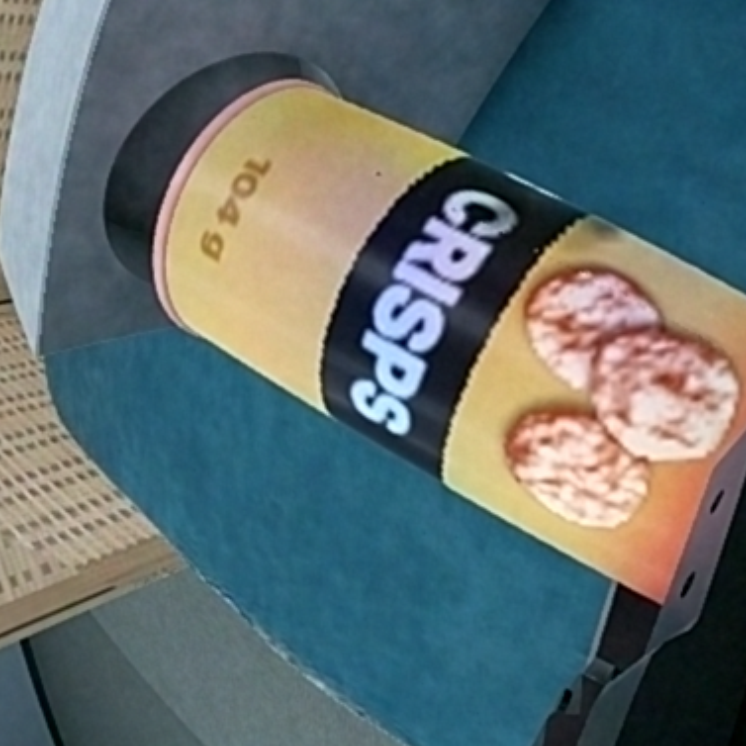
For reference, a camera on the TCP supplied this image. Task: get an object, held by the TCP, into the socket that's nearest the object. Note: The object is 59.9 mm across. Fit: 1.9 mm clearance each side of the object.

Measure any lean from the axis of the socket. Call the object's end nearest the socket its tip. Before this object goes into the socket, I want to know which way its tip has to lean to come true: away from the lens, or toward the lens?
Away from the lens

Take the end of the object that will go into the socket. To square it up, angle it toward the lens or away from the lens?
Away from the lens
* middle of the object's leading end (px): [255, 209]
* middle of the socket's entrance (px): [230, 177]
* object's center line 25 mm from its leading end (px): [337, 253]
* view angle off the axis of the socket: 43°
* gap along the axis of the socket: 13 mm
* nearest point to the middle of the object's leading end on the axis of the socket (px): [254, 209]
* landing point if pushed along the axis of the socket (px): [231, 177]
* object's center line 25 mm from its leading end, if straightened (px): [308, 277]
